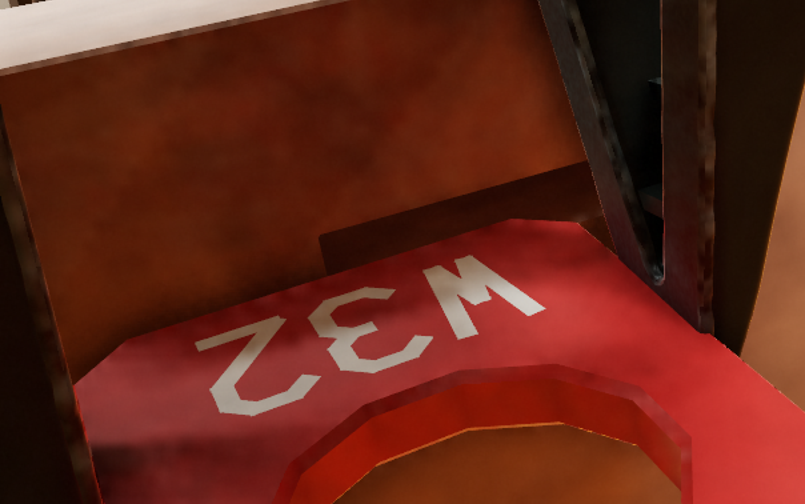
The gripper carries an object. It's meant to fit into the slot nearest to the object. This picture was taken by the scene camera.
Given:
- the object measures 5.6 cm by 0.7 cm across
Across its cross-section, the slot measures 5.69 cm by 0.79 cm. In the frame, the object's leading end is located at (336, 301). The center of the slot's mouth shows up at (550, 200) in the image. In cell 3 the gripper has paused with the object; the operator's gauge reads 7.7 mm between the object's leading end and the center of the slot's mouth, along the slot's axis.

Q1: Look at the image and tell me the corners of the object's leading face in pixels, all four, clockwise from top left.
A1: (110, 343), (522, 213), (529, 265), (125, 400)

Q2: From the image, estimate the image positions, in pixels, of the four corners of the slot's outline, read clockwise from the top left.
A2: (317, 235), (746, 115), (753, 170), (331, 295)

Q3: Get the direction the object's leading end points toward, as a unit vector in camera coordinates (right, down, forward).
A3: [-0.50, -0.27, 0.82]

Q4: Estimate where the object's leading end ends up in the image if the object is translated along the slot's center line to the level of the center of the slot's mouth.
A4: (325, 277)

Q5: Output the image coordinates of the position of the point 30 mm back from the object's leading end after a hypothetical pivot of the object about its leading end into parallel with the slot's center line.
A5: (391, 420)

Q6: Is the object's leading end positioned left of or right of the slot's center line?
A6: left

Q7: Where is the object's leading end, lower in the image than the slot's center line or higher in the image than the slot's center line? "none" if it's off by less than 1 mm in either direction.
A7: lower

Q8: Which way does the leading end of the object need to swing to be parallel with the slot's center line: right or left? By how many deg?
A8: right, 6 degrees

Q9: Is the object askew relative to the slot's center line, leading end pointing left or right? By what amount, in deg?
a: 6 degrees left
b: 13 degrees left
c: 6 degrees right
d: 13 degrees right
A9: a

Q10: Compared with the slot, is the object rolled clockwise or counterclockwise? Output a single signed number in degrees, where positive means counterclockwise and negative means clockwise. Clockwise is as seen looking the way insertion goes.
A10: -1

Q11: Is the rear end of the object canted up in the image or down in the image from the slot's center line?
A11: down

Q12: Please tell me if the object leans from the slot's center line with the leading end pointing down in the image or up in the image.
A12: up

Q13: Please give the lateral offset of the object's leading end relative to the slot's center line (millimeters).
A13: 28.7 mm
